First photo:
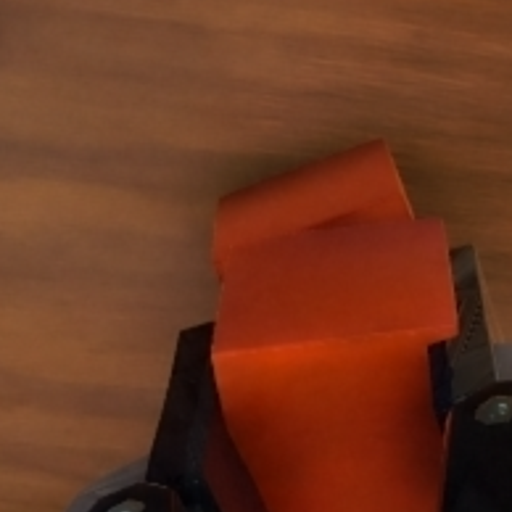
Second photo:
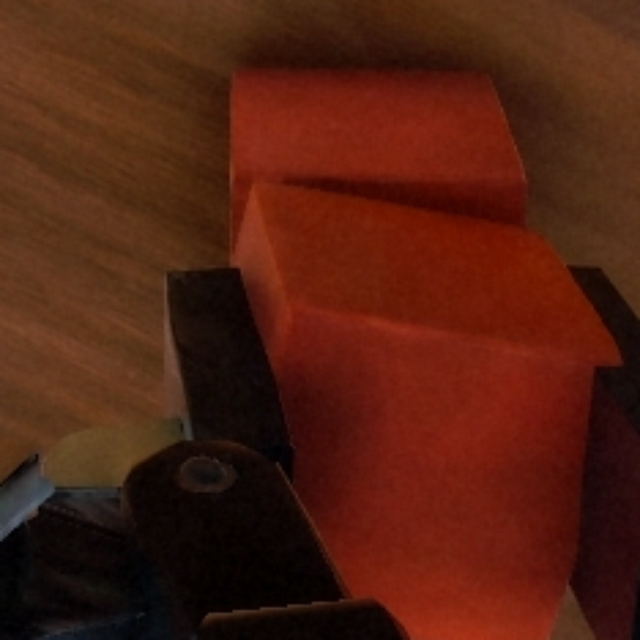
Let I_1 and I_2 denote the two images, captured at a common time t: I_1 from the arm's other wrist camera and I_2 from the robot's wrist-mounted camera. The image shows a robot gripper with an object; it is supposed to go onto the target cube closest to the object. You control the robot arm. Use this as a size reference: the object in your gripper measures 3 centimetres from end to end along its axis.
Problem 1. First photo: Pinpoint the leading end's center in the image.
(350, 316)

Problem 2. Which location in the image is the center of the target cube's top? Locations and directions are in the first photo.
(343, 317)

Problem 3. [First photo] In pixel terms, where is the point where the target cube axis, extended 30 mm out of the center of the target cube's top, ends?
(360, 417)

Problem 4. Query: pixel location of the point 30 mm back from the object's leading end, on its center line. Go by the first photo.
(351, 441)

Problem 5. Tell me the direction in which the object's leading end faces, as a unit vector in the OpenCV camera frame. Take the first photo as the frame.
[-0.08, -0.54, 0.84]

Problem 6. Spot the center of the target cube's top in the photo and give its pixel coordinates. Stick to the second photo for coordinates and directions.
(373, 312)

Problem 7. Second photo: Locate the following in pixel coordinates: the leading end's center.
(362, 334)

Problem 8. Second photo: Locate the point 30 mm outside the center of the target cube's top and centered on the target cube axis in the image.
(397, 481)

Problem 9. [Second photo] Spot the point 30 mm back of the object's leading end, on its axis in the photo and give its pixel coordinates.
(423, 487)

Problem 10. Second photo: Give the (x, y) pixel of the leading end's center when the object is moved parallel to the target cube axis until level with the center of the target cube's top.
(360, 321)

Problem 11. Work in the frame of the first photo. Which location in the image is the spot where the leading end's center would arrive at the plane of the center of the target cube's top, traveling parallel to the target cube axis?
(349, 308)

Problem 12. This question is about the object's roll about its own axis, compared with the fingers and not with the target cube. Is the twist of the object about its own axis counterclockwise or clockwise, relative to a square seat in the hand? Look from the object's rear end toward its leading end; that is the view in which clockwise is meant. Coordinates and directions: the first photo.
Clockwise

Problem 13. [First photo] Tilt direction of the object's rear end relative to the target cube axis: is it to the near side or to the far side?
Far side

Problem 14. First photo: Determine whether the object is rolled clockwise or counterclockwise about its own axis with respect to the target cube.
Clockwise

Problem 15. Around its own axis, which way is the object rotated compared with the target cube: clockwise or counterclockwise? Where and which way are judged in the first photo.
Clockwise

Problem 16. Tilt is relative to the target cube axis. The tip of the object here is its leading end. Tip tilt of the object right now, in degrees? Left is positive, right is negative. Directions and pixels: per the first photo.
-5°

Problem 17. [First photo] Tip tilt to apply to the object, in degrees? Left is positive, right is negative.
+5°

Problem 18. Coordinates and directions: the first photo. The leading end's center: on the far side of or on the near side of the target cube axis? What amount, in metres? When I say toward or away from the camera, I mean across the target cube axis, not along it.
Near side, 0.0013 m

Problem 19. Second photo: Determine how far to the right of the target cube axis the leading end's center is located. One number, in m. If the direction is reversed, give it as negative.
-0.0014
